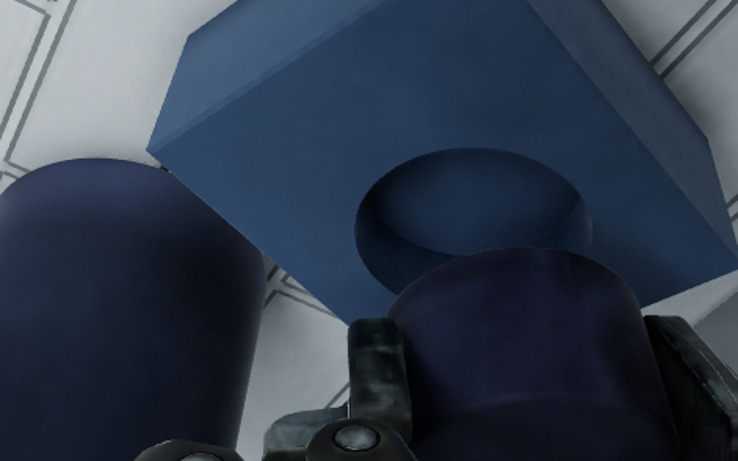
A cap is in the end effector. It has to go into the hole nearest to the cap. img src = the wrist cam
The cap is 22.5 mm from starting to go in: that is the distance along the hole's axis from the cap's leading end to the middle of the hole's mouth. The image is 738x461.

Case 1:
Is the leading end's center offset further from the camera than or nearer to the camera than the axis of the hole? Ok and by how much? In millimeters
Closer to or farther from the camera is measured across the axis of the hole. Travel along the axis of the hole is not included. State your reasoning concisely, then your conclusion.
Leading end at (508, 329), hole at (471, 237)
Gap along the axis ≈ 22.5 mm
Pushed straight in, it lands at (504, 233)
Its miss has a component of 3.5 px nearer to the camera
Scale that way ≈ 3.89 px/mm
Offset = 3.5 / 3.89 = 0.9 mm
So: nearer, 0.9 mm

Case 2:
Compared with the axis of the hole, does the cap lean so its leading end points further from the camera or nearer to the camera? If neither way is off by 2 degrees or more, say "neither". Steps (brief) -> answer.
If it were straight, the cap would be seen about 50° from end-on
It's seen about 53° from end-on
Its rear end leans 53 - 50 = 3° further from the camera, so its leading end points nearer to the camera
So: nearer

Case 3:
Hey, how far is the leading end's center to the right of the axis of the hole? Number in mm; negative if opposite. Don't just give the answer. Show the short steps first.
Leading end at (508, 329), hole at (471, 237)
Gap along the axis ≈ 22.5 mm
Pushed straight in, it lands at (504, 233)
Its miss has a component of 33.1 px to the right
Scale that way ≈ 5.53 px/mm
Offset = 33.1 / 5.53 = 6.0 mm
So: 6.0

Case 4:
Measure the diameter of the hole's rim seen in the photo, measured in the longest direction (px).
238 px

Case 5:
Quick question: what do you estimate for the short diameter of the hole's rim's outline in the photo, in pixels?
167 px

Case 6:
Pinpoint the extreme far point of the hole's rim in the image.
(474, 315)

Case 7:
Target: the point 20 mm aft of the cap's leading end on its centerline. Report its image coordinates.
(527, 435)

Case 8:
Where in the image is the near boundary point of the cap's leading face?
(508, 243)

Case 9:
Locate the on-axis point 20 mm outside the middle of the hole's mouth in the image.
(472, 321)

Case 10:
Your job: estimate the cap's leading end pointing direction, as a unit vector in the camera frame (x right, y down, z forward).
[0.01, -0.67, 0.74]

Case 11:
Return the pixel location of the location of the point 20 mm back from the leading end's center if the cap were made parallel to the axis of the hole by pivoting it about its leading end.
(512, 432)

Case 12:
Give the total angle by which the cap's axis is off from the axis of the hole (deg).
7 degrees
